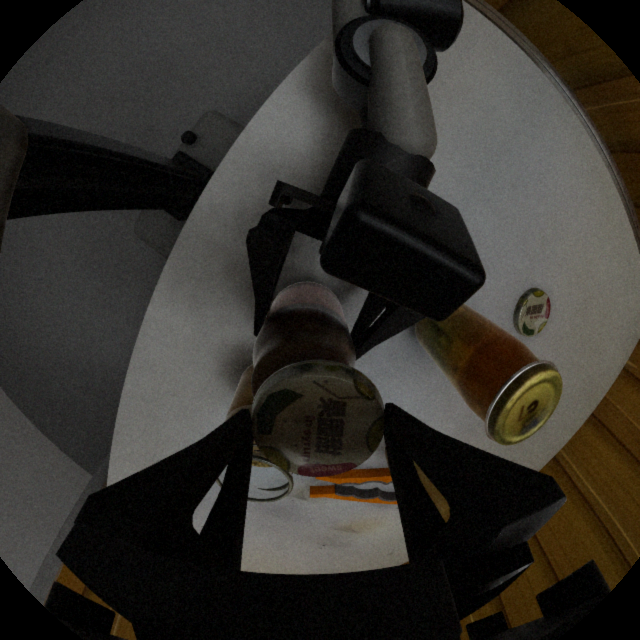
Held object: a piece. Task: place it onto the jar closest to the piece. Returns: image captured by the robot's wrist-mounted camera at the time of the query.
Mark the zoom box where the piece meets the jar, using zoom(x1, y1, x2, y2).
zoom(170, 260, 390, 480)
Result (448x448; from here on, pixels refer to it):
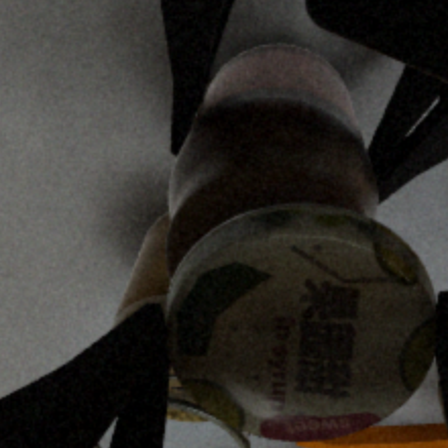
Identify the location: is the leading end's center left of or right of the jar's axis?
Right
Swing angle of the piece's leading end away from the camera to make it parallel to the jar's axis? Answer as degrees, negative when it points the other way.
-7
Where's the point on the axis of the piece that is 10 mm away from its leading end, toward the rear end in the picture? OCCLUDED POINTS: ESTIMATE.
x=302, y=352
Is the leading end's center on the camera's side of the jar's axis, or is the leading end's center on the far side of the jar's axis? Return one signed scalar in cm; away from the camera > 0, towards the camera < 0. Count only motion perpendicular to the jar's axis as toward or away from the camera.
0.03
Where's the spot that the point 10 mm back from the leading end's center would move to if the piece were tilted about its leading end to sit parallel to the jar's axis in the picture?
x=302, y=356
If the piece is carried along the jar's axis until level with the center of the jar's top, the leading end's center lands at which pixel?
x=299, y=275
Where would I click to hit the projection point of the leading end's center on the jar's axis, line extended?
x=267, y=323
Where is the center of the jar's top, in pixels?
x=269, y=273
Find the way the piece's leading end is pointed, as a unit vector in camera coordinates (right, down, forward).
[-0.02, -0.24, 0.97]
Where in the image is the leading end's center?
x=301, y=324
